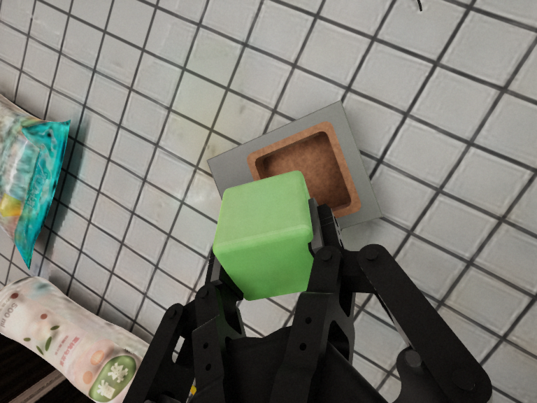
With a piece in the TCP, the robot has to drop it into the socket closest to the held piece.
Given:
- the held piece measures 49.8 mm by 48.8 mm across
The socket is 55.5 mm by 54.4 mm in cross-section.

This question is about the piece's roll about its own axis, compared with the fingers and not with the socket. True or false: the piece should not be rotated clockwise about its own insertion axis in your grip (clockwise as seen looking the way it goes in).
True

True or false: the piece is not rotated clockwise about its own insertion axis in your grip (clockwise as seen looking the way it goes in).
False

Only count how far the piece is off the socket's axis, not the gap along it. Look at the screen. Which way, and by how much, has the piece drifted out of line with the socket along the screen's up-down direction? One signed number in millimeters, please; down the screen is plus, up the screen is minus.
+14.8 mm

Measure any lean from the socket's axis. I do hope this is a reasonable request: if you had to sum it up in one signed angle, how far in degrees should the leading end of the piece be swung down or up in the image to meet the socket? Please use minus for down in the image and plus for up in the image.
-31°

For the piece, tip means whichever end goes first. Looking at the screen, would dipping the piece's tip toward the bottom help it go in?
Yes

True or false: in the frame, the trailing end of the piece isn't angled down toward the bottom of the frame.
False

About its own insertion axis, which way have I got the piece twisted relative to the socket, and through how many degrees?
Clockwise, through 8 degrees.

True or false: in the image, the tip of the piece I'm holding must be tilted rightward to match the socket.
True

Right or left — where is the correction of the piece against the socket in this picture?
Right

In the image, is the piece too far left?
Yes
